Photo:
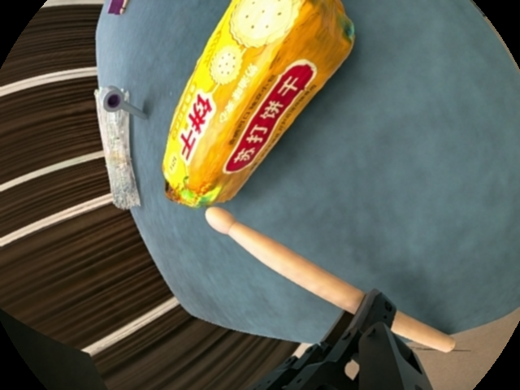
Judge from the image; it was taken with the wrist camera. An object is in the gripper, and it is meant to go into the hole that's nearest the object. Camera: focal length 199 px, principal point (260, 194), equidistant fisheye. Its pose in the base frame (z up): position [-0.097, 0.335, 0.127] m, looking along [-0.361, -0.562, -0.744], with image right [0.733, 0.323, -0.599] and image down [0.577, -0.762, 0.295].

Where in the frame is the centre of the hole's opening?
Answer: (113, 101)
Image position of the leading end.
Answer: (207, 210)
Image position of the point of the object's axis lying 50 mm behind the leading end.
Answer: (275, 255)
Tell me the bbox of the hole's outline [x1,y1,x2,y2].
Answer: [107, 95, 119, 107]
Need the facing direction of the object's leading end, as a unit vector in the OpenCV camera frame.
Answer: [-0.84, -0.51, 0.18]
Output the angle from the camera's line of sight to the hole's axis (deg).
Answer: 19°
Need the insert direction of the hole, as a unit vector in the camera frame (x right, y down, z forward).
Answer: [-0.73, -0.58, 0.36]
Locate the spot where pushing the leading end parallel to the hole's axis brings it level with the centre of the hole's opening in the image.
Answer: (113, 105)
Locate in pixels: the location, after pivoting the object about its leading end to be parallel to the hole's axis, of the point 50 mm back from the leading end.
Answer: (266, 266)
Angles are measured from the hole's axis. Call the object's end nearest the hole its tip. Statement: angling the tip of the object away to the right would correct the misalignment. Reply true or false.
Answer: true
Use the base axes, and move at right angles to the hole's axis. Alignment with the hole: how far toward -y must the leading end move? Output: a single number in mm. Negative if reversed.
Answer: -5.8
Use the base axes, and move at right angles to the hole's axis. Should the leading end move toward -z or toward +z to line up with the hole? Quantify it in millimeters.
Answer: 0.0 mm
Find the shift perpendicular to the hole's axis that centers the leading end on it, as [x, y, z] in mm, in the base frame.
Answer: [0.0, 5.8, 0.0]
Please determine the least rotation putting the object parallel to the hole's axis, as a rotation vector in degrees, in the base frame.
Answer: [0, -13, 1]
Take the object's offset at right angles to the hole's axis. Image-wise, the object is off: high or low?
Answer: Low
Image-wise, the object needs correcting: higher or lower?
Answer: Higher
